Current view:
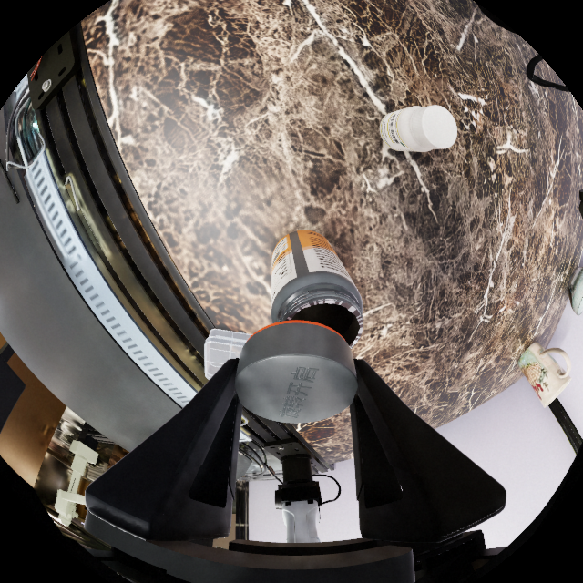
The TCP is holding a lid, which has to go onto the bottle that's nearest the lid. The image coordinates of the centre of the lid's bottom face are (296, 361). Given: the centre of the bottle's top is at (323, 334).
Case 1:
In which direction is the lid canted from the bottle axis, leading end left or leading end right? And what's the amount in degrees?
Right, 5°
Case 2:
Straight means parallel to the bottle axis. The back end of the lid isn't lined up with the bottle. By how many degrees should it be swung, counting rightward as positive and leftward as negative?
+5°
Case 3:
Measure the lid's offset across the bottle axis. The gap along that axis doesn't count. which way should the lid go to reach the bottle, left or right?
right
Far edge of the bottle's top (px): (326, 361)
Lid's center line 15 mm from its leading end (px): (296, 388)
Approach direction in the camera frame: [-0.07, -0.52, 0.85]
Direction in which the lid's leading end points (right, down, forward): [0.02, -0.52, 0.85]
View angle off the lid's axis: 49°
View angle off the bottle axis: 43°
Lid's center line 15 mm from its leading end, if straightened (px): (299, 388)
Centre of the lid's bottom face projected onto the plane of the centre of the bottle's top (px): (293, 337)
